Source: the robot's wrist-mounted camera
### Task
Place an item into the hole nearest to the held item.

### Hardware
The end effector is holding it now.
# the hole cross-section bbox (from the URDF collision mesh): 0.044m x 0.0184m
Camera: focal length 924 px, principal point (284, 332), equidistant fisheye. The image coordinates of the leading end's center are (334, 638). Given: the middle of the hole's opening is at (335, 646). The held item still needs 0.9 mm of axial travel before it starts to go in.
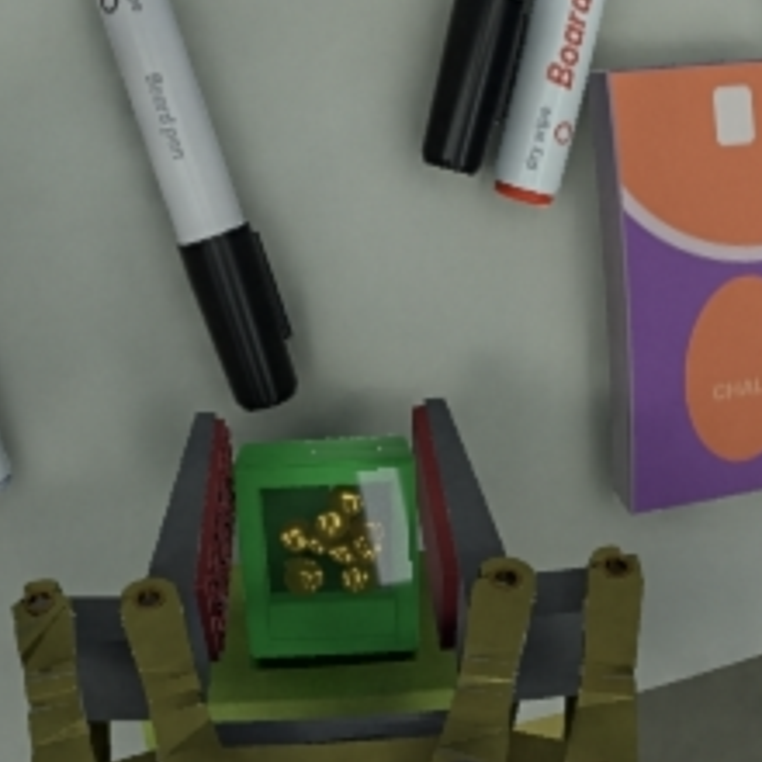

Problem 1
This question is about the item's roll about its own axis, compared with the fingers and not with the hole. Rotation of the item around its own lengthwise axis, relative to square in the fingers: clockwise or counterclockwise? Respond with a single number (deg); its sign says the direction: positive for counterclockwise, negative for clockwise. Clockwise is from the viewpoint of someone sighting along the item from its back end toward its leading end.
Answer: -1
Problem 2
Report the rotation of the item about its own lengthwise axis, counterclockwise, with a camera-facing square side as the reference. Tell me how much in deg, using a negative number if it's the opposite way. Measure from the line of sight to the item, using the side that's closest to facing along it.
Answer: -1
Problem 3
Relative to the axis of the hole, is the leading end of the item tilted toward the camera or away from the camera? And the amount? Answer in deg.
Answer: 0 degrees
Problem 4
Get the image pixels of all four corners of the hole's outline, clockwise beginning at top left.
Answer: (253, 631), (416, 620), (423, 659), (248, 670)
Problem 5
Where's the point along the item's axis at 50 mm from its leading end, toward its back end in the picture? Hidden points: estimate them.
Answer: (324, 465)
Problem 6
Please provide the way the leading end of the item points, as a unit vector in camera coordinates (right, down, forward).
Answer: [0.07, 0.96, 0.26]
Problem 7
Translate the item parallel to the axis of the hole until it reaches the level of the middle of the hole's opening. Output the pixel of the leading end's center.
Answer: (334, 641)
